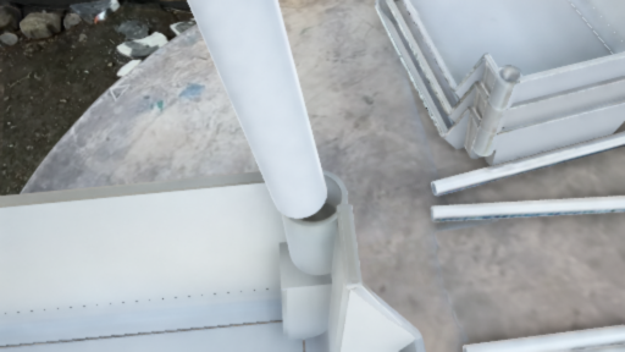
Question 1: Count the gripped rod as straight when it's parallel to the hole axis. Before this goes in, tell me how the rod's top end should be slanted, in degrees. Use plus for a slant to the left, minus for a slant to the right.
-5.7°
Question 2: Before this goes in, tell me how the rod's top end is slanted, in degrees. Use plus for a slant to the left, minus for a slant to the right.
+5.7°
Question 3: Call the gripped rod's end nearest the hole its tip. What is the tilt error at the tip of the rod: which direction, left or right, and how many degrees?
Right, 5.7°
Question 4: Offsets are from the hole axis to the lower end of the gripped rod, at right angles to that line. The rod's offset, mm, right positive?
-3 mm
